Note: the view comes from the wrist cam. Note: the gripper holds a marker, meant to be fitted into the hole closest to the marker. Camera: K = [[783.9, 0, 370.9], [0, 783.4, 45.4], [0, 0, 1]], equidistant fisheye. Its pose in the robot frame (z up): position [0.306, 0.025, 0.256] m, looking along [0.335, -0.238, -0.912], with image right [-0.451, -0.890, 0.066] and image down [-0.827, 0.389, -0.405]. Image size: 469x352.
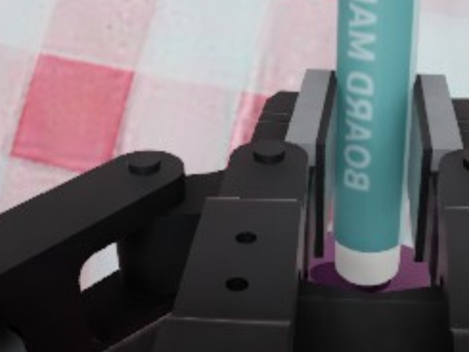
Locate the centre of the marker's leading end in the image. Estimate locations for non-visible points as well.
(366, 269)
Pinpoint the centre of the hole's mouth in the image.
(350, 276)
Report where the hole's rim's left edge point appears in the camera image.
(309, 271)
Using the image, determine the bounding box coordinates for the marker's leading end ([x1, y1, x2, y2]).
[335, 251, 398, 288]
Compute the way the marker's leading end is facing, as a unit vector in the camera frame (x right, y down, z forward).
[-0.04, 0.94, 0.33]
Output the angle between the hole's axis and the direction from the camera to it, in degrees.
68 deg
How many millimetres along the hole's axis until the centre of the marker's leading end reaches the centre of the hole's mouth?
3.4 mm
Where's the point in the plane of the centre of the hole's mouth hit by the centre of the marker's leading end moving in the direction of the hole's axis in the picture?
(365, 283)
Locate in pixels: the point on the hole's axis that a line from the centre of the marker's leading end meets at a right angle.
(351, 263)
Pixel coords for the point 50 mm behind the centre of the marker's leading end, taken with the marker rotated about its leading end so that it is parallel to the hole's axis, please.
(395, 46)
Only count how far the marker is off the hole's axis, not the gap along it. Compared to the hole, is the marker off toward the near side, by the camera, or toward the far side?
Toward the near side, 2.6 mm.
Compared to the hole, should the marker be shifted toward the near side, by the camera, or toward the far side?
Toward the far side, 2.6 mm.
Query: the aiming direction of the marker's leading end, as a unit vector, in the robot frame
[-0.65, 0.32, -0.69]
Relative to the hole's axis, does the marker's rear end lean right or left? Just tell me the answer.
left
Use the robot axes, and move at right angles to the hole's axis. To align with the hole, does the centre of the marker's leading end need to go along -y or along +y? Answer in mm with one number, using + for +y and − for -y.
2.1
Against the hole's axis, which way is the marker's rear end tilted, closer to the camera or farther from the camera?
closer
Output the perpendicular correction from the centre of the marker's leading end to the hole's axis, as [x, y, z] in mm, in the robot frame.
[3.0, 2.1, -2.4]
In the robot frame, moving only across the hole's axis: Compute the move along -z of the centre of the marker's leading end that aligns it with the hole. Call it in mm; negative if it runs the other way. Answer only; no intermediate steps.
2.4
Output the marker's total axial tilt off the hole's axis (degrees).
15 deg
